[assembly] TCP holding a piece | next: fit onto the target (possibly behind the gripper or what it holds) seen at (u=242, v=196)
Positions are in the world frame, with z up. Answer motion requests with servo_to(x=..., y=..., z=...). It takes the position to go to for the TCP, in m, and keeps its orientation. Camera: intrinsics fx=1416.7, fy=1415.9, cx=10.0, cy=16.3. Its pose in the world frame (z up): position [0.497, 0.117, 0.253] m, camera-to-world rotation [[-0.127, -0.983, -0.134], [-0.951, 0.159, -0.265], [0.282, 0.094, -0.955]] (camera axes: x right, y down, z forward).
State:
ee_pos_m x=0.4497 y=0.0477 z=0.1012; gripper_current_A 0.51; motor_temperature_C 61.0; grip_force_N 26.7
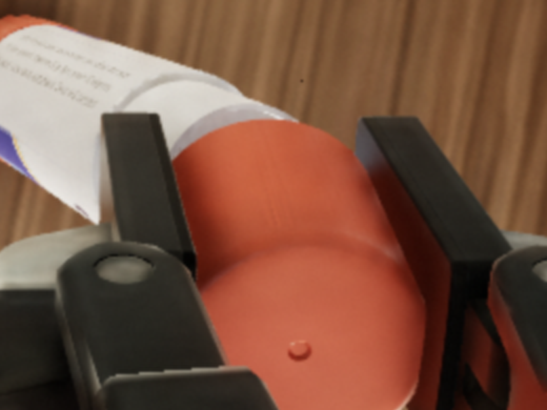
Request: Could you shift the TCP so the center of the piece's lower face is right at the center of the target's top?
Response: servo_to(x=0.4505, y=0.0460, z=0.0930)
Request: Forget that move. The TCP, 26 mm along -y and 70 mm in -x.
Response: servo_to(x=0.3797, y=0.0217, z=0.1012)
